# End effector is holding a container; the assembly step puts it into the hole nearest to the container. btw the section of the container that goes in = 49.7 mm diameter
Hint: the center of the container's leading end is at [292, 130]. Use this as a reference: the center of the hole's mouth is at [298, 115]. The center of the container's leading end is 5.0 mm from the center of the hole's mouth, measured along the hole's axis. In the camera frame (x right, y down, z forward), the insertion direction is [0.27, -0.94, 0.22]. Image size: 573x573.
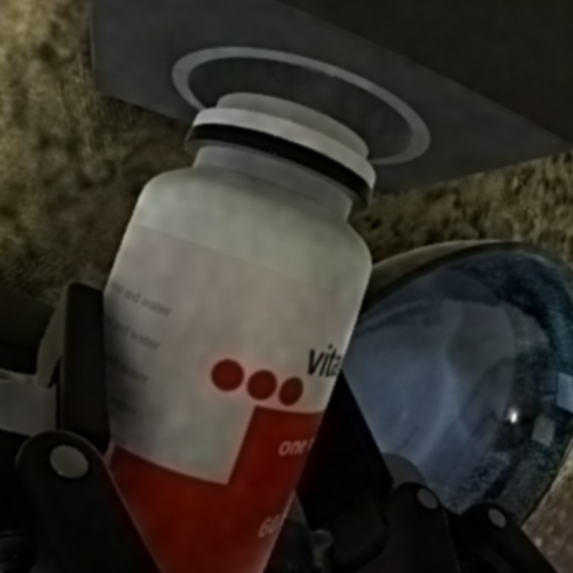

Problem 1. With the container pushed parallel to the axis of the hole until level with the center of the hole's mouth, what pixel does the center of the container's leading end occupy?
[298, 109]
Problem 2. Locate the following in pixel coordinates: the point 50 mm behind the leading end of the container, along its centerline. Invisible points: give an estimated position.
[213, 354]
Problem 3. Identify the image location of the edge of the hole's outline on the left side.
[187, 84]
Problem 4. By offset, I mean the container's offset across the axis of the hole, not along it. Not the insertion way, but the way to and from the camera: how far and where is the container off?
3.9 mm too close to the camera
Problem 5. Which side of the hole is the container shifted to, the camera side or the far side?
The camera side, 3.9 mm.
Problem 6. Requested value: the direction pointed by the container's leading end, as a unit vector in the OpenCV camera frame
[0.32, -0.93, 0.20]
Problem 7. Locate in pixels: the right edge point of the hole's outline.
[408, 148]
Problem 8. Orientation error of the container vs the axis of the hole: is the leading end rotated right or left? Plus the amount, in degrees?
right, 3°
